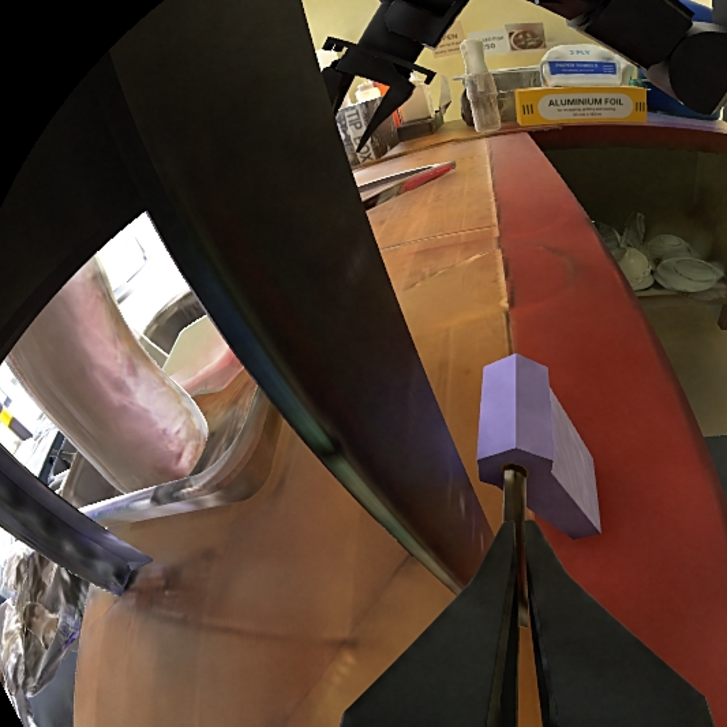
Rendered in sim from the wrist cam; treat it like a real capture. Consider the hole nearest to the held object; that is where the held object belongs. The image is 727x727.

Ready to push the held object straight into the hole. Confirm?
Not yet. Move the held object 2 mm toward the viewer. Then push it straight in.
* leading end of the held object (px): [514, 475]
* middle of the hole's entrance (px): [515, 471]
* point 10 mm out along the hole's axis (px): [515, 498]
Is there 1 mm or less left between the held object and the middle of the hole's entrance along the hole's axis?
yes
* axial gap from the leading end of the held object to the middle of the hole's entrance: 0 mm
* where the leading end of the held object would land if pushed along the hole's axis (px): [514, 474]
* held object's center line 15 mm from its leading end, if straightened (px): [514, 516]
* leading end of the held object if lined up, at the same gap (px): [515, 472]
